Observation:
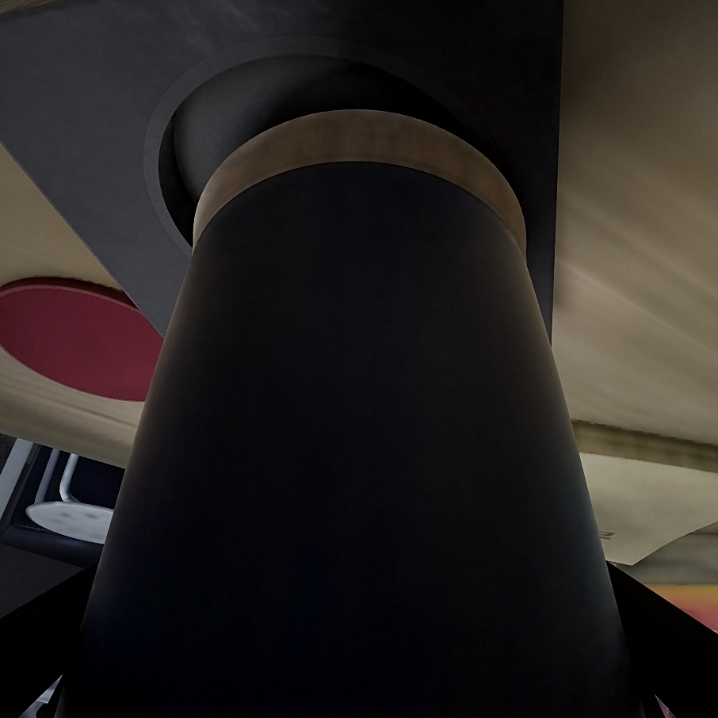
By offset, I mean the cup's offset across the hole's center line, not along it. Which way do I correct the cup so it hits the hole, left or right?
left
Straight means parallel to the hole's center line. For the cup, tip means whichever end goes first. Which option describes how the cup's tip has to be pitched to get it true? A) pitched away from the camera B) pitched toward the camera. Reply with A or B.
B
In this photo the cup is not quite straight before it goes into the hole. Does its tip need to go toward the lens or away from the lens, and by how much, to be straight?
Toward the lens, 5°
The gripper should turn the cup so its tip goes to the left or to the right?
So the tip goes to the right.
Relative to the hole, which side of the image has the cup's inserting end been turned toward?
Left
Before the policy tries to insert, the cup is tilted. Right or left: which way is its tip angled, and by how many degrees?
Left, 4 degrees
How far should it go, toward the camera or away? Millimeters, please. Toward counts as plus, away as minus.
+5.2 mm
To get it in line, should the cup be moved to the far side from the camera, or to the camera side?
To the camera side, 5.2 mm.
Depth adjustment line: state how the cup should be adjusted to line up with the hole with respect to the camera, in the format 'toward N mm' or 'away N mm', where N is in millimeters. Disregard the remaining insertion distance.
toward 5.2 mm
